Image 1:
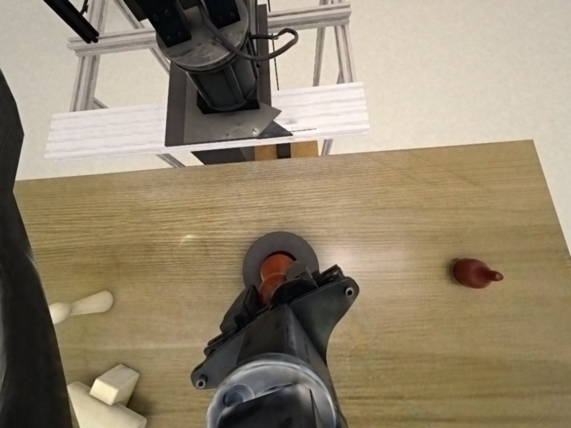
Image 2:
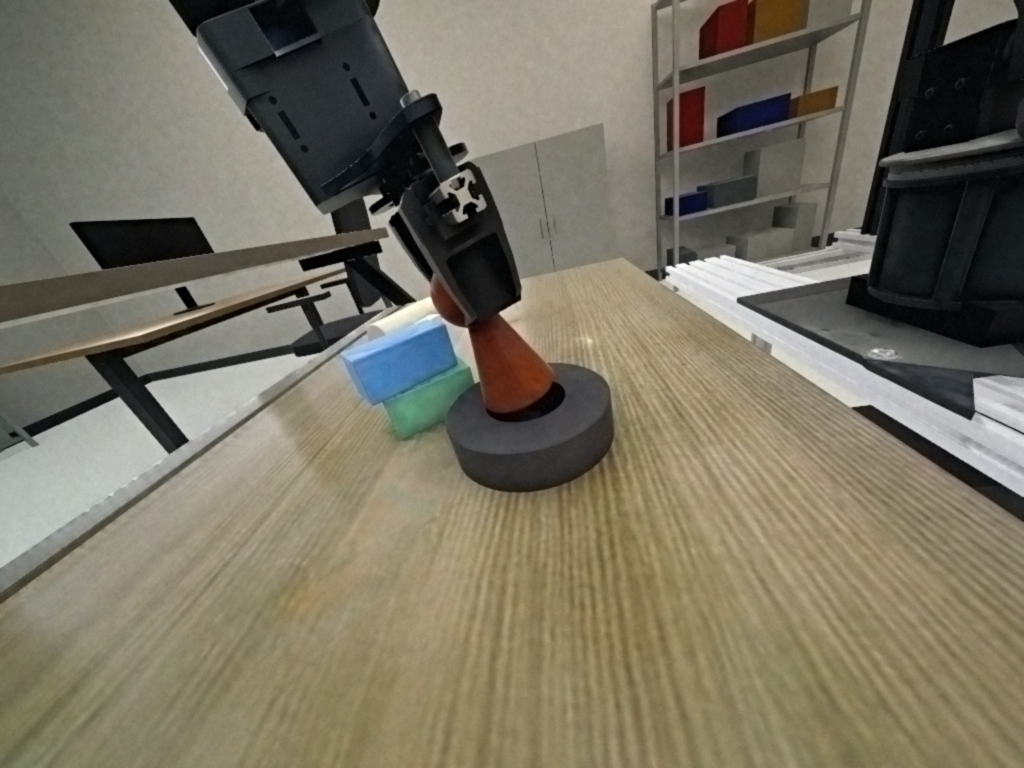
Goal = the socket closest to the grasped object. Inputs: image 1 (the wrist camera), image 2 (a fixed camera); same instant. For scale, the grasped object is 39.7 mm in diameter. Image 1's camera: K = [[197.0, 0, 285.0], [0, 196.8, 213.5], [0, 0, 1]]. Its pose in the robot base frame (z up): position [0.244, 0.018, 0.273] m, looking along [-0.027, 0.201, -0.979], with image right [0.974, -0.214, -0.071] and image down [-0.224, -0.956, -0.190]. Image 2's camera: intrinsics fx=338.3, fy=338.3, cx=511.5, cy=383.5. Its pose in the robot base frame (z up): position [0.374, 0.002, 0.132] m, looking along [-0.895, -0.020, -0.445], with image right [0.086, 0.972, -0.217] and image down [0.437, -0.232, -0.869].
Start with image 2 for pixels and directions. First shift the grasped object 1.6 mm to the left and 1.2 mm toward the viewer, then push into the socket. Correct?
Not yet. That move goes the wrong way. Tilt the grasped object's tail end 13° to the right and 3° away from the viewer, pivoting on its leading end. Shift the grasped object 1.6 mm to the right and 1.2 mm toward the viewer. Then slide it straight in.
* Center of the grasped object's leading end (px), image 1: (279, 272)
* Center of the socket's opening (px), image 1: (280, 269)
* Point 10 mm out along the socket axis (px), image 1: (279, 270)
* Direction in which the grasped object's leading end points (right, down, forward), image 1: [-0.03, -0.01, 1.00]
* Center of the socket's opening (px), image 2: (525, 398)
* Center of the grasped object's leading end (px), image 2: (519, 388)
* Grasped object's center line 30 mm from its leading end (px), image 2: (494, 341)
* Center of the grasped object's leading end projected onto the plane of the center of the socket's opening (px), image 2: (521, 398)
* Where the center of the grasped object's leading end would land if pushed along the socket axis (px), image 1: (279, 271)
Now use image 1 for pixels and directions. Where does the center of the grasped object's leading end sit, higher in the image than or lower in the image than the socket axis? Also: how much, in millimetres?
Lower, 1.8 mm
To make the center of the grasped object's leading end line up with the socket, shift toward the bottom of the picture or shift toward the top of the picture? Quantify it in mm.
Up, 1.8 mm
